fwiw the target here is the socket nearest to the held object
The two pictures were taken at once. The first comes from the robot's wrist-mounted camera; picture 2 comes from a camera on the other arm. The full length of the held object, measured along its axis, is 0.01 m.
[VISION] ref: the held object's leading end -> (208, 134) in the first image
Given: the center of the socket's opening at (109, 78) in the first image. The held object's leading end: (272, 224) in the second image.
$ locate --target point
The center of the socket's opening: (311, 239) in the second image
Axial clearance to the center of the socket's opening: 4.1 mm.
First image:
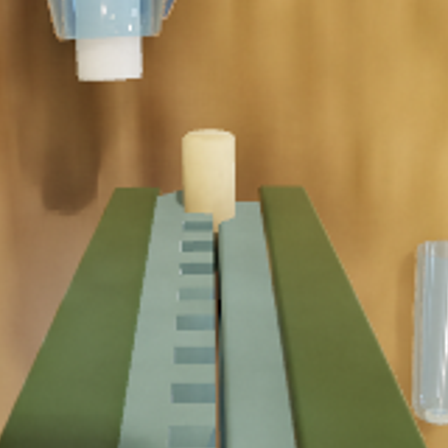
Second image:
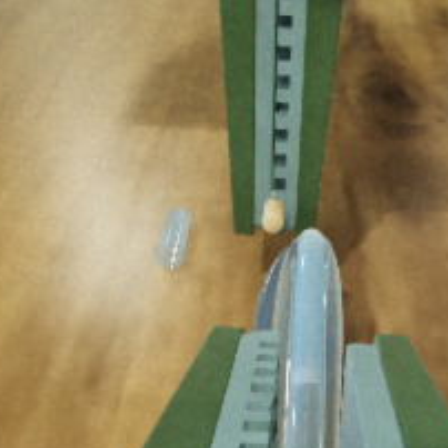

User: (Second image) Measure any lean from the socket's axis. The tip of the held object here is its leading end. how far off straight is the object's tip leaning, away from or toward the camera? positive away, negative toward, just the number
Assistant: -6°
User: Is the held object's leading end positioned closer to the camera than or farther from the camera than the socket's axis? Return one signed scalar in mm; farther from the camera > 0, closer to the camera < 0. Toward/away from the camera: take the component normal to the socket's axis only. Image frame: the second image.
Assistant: 0.4
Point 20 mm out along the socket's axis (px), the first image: (121, 358)
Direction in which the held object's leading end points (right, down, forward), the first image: [-0.02, -0.87, -0.48]
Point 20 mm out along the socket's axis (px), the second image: (313, 174)
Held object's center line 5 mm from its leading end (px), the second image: (274, 210)
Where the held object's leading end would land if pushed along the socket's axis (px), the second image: (271, 239)
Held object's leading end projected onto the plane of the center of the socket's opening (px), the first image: (207, 75)
